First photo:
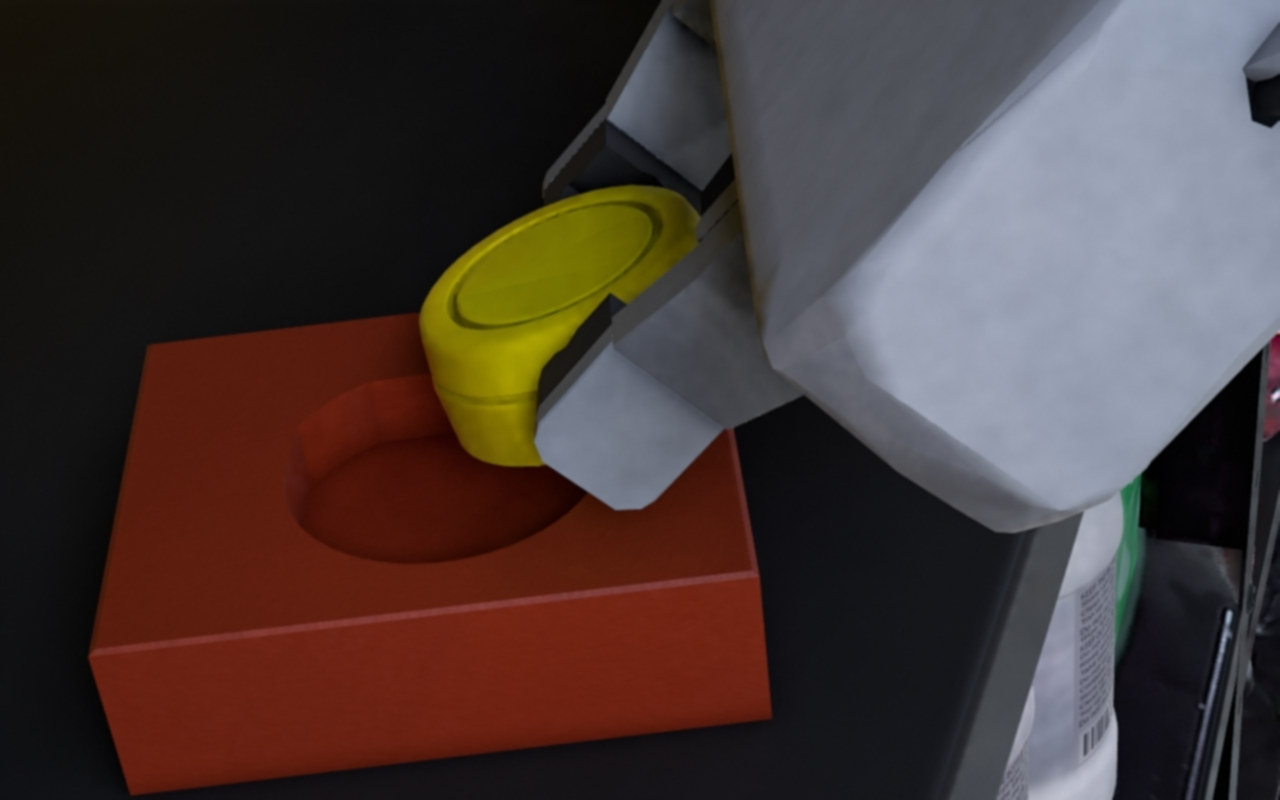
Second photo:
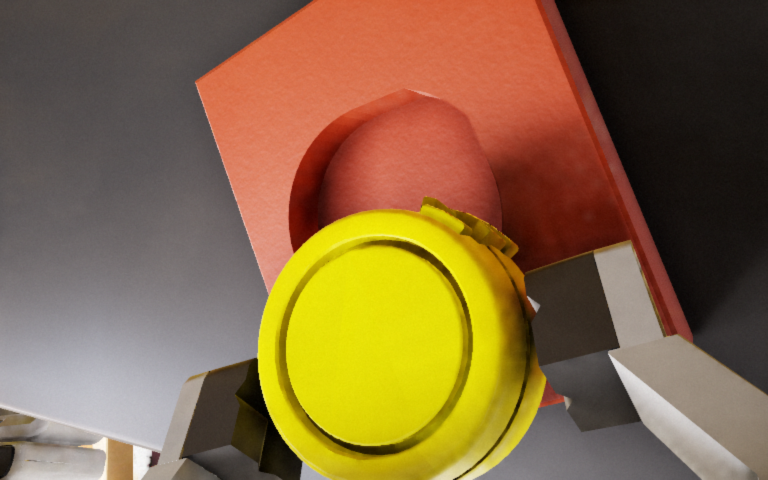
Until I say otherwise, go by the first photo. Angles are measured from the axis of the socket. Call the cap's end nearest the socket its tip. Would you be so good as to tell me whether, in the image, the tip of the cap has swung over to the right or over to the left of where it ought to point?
It has swung 16° over to the right.
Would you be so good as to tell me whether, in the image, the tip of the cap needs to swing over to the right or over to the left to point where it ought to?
It needs to swing 16° over to the left.
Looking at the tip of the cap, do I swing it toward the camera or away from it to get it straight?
Away
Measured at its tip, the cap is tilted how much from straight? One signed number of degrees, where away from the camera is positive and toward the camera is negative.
-7°
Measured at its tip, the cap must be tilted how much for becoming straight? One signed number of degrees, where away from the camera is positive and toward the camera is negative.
+7°
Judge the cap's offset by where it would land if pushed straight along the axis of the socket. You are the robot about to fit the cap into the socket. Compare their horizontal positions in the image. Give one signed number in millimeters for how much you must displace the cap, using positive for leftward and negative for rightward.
+23.8 mm
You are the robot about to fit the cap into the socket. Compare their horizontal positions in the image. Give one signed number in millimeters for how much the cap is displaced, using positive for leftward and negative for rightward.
-23.8 mm
